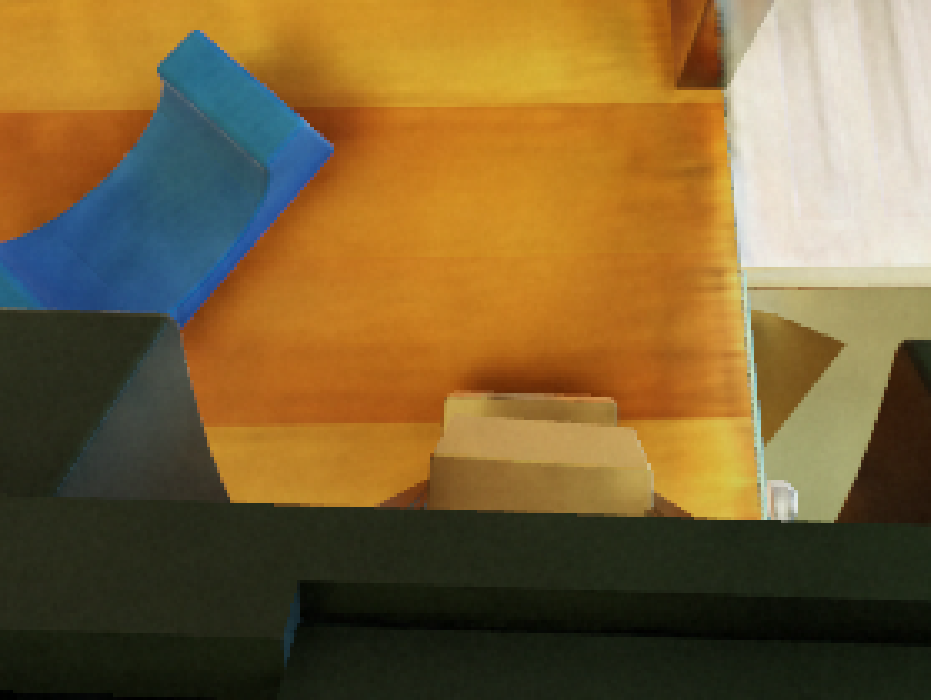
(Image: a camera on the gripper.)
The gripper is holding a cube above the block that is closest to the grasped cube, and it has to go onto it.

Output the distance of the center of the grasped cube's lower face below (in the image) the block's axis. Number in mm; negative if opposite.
2.3
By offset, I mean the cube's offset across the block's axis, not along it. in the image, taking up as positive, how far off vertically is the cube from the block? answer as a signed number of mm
-2.3 mm
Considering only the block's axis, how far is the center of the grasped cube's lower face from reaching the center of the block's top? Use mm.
Hard to tell from nearly end-on: about 4 to 24 mm. A look from the side would settle it.
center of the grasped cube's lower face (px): x=536, y=524
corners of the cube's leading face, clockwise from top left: x=452, y=413, x=634, y=427, x=626, y=644, x=431, y=628
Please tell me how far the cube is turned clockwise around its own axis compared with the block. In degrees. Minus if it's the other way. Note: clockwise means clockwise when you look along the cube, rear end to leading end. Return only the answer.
2
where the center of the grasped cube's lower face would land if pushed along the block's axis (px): x=537, y=513
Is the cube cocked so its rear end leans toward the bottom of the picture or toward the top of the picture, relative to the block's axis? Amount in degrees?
Hard to tell from this view: probably between 11 deg up and 18 deg down. A closer look or another angle would help.
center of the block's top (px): x=527, y=496
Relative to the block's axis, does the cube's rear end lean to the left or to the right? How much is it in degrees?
Can't tell exactly from this view: probably between 13 deg left and 16 deg right. A closer look or another angle would help.
